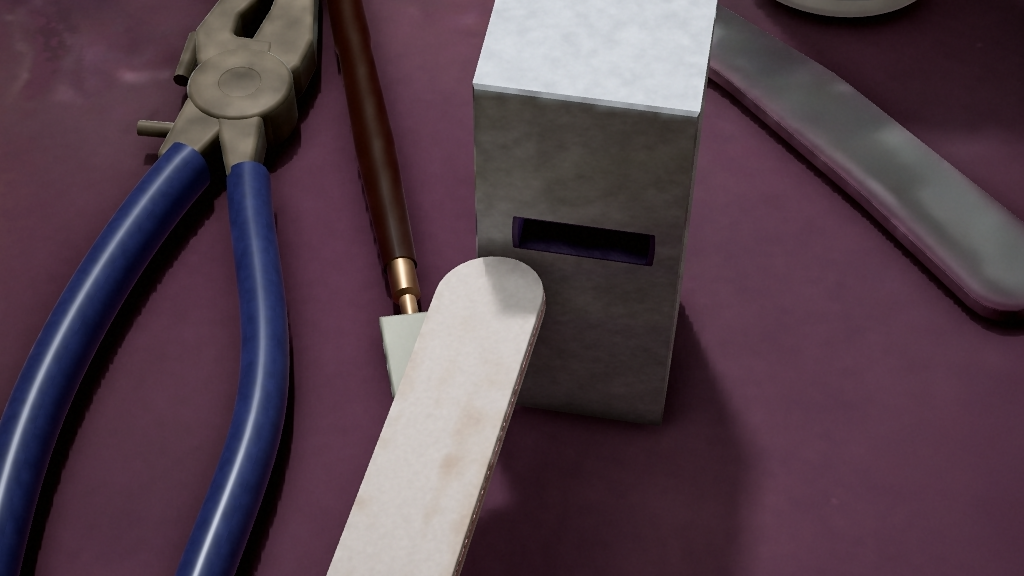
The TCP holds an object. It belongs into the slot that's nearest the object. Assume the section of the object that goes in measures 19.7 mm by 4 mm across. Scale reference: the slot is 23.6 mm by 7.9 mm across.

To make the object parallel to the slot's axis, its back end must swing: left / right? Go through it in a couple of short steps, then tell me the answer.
Leading end at (503, 263)
50 mm back along its center line: (424, 486)
If it were straight, that would be at (448, 496)
The difference has a component of 25.6 px left
At about 6.18 px/mm, that's 25.6 / 6.18 = 4.1 mm
Its back end leans asin(4.1 / 50) = 5° that way, so its leading end points right
Answer: right
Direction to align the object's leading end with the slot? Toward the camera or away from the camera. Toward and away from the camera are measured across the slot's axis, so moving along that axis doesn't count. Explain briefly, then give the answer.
Leading end at (503, 263), slot at (583, 241)
Gap along the axis ≈ 2.5 mm
Pushed straight in, it lands at (506, 253)
Its miss has a component of 27.8 px away from the camera
Scale that way ≈ 3.59 px/mm
Offset = 27.8 / 3.59 = 7.7 mm
Answer: toward
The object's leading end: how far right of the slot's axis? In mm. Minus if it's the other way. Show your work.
Leading end at (503, 263), slot at (583, 241)
Gap along the axis ≈ 2.5 mm
Pushed straight in, it lands at (506, 253)
Its miss has a component of 72.5 px left
Scale that way ≈ 5.58 px/mm
Offset = 72.5 / 5.58 = 13.0 mm
Answer: -13.0
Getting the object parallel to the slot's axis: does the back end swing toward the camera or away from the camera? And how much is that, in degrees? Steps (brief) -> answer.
Leading end at (503, 263)
50 mm back along its center line: (424, 486)
If it were straight, that would be at (448, 496)
The difference has a component of 3.6 px toward the camera
At about 3.23 px/mm, that's 3.6 / 3.23 = 1.1 mm
Its back end leans asin(1.1 / 50) = 1° that way, so its leading end points away from the camera
Answer: away, 1°
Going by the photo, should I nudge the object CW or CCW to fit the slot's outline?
Nudge it 8° CW.
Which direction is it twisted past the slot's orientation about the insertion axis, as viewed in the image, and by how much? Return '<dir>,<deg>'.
counterclockwise,8
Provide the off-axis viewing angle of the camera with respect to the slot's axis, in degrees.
50°
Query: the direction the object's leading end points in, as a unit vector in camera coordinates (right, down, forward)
[0.25, -0.73, 0.64]
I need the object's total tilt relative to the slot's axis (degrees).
5°
